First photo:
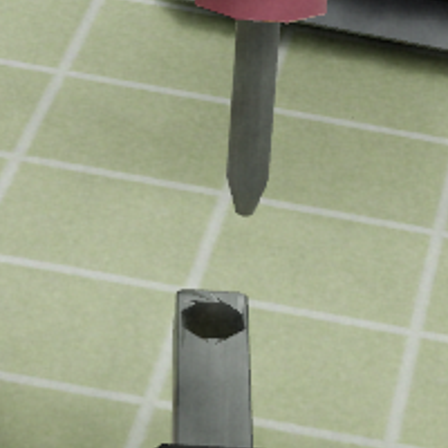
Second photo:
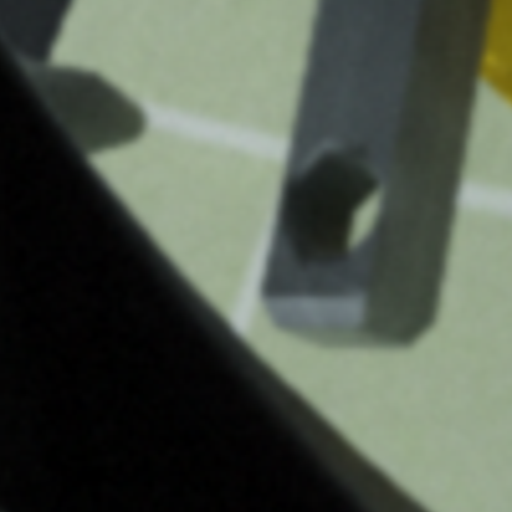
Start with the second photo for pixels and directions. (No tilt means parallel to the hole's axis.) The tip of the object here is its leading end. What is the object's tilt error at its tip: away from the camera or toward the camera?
The tip is off by 5° away from the camera.
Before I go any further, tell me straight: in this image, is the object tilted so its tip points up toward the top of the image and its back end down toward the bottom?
Yes
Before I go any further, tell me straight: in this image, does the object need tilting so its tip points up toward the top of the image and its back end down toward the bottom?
No
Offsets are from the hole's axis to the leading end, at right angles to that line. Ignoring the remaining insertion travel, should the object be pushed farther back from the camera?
No.
